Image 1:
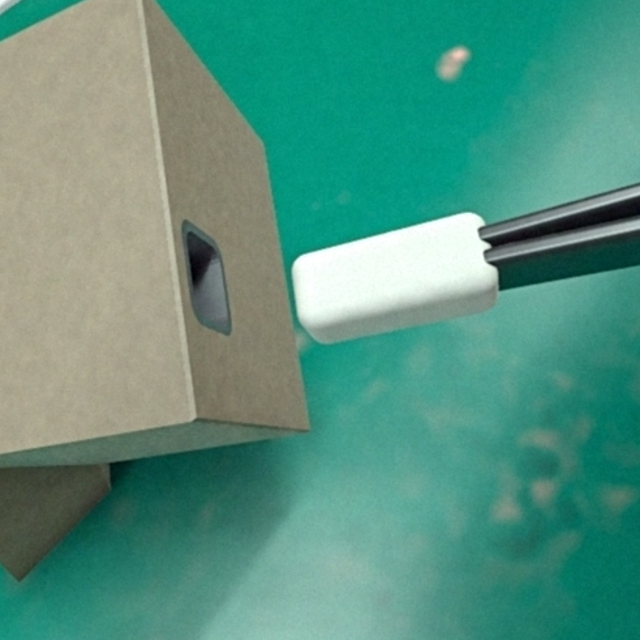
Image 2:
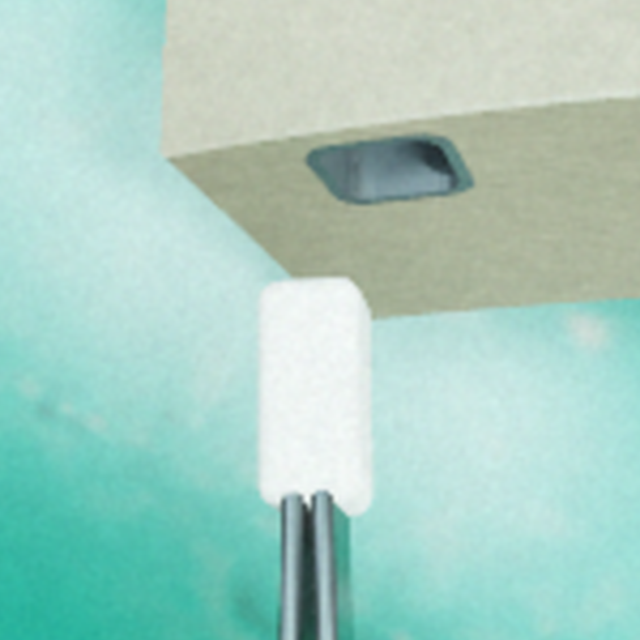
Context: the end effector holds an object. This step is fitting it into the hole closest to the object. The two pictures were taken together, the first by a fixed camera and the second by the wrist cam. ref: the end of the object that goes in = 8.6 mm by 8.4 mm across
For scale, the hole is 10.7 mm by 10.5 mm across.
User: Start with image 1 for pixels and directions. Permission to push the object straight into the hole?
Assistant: Not yet. Roll the object 8° counterclockwise, as seen from its tail end. Move the object 5 mm up in the image and 4 mm away from the camera. Then slide it straight in.
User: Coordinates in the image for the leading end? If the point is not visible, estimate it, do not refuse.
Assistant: (301,303)
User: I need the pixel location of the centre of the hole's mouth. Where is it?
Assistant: (208,279)
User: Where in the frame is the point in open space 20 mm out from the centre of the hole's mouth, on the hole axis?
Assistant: (377,235)
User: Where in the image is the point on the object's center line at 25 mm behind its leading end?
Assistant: (562,243)
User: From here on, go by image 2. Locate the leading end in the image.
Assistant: (315,289)
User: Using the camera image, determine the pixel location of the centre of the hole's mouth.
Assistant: (391,171)
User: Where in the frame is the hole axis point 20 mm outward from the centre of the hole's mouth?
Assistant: (394,390)
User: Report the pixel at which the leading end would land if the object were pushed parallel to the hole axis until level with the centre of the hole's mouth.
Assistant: (315,169)
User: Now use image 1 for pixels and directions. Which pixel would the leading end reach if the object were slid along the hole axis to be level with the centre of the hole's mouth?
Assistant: (207,325)
